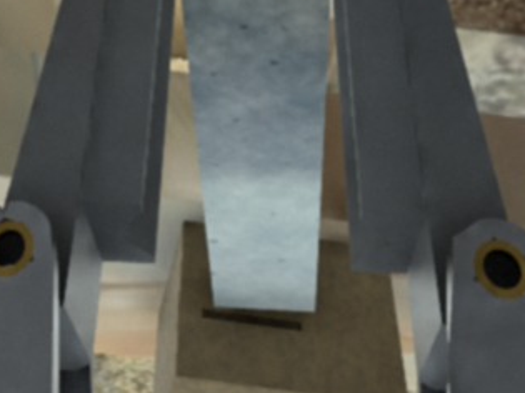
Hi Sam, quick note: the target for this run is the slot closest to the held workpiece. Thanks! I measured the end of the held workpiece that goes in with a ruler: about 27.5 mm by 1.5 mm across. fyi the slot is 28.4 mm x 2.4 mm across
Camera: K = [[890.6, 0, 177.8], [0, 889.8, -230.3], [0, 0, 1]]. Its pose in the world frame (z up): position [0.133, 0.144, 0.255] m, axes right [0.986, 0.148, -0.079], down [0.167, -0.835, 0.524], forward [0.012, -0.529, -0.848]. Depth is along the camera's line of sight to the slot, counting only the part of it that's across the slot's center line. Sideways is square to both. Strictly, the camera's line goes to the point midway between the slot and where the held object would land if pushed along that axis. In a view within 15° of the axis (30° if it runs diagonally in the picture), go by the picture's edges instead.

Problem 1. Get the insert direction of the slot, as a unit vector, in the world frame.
[0.00, -1.00, 0.00]
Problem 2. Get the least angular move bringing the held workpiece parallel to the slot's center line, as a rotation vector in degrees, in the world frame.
[-6, 0, -12]
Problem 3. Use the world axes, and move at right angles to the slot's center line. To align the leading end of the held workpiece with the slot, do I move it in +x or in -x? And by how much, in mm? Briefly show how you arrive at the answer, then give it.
Move right ≈ -1.8 mm, along [0.94, 0.00, 0.35]
Move away from the camera ≈ -0.4 mm, along [0.35, 0.00, -0.94]
x: -1.8 × 0.94 + -0.4 × 0.35 = -1.8 mm
Answer: -x, 1.8 mm
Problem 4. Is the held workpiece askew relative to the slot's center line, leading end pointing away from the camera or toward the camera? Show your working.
Leading end at [264, 306]
50 mm back along its center line: [261, 217]
If it were straight, that would be at [304, 201]
The difference has a component of 30.7 px toward the camera
At about 3.63 px/mm, that's 30.7 / 3.63 = 8.5 mm
Its rear end leans asin(8.5 / 50) = 10° that way, so its leading end points away from the camera
Answer: away
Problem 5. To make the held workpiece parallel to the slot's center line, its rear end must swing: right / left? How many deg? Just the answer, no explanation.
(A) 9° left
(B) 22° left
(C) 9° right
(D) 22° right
C
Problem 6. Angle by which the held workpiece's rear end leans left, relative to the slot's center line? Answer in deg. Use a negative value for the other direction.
+9
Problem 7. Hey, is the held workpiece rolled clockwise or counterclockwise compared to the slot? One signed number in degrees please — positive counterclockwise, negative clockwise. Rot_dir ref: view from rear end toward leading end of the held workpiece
-1
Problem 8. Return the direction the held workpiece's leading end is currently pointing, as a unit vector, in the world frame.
[0.21, -0.97, -0.10]
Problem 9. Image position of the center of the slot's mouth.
[251, 319]
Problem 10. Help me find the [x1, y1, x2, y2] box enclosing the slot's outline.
[201, 308, 301, 331]
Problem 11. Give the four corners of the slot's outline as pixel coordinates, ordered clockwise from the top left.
[202, 308], [301, 322], [301, 331], [201, 317]
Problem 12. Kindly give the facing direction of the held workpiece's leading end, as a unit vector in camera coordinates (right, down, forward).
[0.07, 0.79, 0.60]
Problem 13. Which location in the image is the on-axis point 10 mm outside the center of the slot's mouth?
[258, 301]
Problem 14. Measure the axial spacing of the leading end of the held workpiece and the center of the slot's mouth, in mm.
8.5 mm
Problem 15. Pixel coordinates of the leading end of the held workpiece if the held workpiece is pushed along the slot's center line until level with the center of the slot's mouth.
[258, 321]
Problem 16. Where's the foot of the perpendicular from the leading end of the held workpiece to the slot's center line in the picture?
[257, 304]
